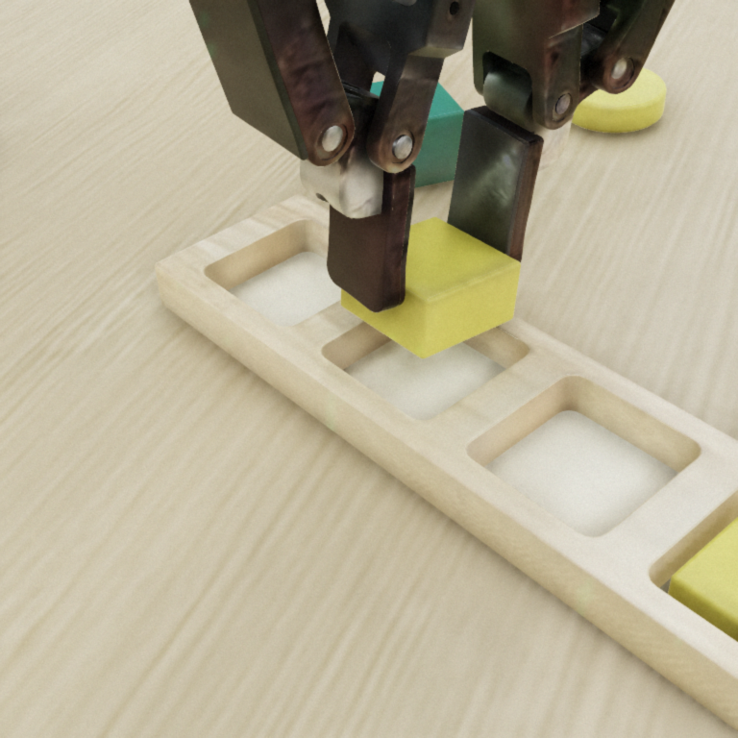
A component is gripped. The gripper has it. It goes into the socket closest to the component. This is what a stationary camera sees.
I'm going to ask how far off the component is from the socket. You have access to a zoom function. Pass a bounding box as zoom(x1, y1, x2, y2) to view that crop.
zoom(130, 160, 530, 560)
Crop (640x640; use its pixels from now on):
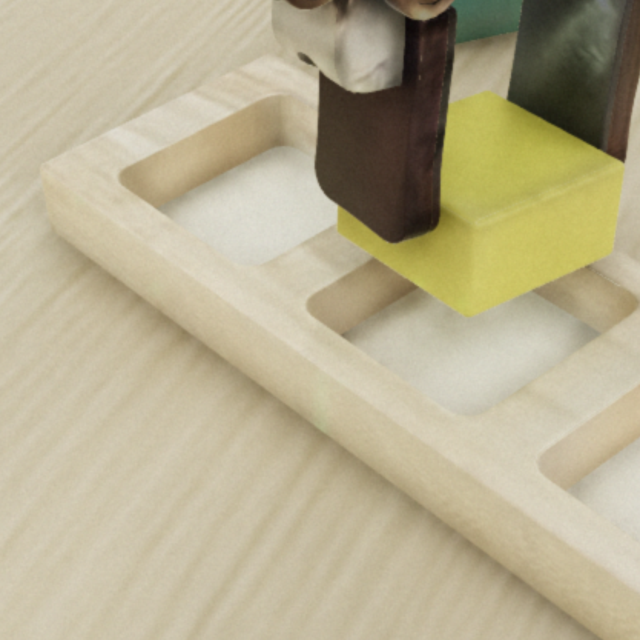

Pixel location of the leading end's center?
x=473, y=244

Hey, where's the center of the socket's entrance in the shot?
x=470, y=303

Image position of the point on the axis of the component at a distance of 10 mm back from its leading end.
x=479, y=189

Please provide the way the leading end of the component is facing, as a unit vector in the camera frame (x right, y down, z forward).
[-0.06, 0.83, 0.56]

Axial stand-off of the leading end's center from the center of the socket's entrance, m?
0.0075 m

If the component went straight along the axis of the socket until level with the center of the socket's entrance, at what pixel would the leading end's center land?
x=474, y=282

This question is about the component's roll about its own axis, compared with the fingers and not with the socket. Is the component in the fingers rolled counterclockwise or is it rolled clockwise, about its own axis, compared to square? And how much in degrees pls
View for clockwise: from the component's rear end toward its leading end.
3° counterclockwise

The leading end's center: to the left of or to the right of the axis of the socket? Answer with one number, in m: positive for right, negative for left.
0.0006

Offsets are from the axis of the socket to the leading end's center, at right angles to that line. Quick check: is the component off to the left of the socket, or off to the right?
It's off to the right.

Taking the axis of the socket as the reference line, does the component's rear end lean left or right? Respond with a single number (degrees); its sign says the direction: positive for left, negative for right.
-5

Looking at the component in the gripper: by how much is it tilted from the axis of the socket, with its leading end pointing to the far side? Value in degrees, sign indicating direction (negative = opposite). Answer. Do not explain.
-6

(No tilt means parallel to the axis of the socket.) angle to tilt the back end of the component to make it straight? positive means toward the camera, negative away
+6°

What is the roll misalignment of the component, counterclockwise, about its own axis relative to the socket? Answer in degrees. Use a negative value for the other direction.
-1

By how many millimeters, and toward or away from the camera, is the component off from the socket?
5.2 mm away from the camera.
